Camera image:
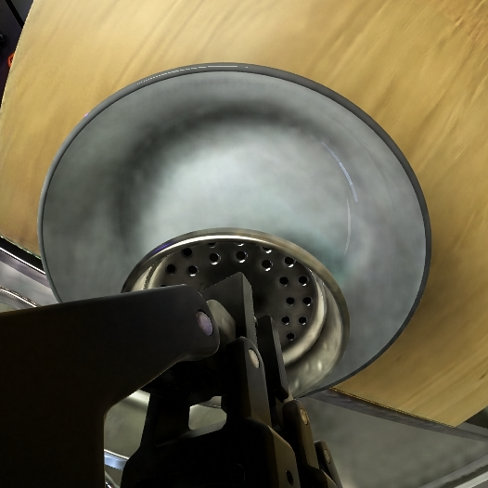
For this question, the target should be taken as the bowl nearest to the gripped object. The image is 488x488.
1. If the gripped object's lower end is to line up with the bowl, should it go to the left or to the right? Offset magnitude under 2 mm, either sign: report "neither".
left

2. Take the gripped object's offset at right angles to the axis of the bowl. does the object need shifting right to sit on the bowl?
no

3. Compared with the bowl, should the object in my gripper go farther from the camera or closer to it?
It should go farther from the camera.

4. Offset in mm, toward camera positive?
2 mm

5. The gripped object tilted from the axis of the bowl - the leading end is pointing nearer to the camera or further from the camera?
further
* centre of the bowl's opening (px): [224, 297]
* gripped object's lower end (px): [234, 303]
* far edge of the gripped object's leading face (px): [226, 359]
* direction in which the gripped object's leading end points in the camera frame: [0.04, -0.53, 0.85]
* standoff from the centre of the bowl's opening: 5 mm
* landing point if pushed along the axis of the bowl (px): [235, 295]
